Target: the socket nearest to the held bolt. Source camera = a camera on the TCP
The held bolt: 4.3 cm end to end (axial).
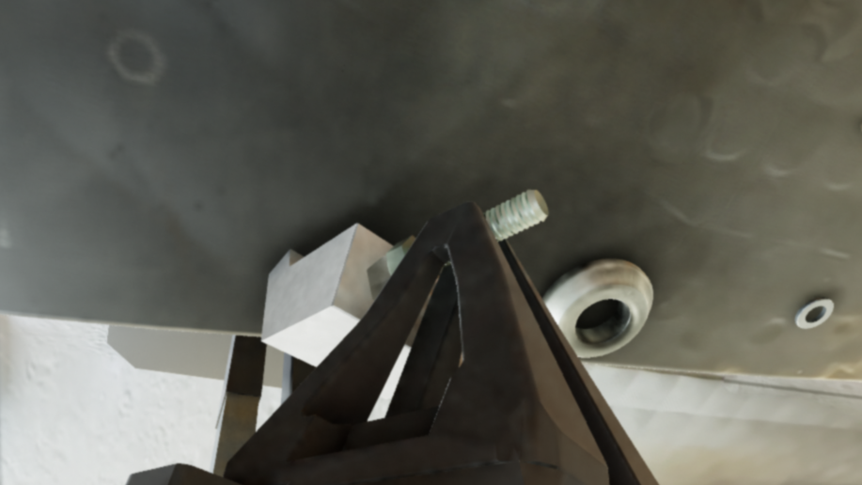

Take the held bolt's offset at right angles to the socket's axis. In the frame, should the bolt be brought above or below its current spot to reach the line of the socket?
Below

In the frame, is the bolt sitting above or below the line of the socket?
Above

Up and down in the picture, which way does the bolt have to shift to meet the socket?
Down

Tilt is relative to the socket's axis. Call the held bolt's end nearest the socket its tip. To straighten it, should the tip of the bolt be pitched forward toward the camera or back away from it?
The tip should be pitched back away from the camera.
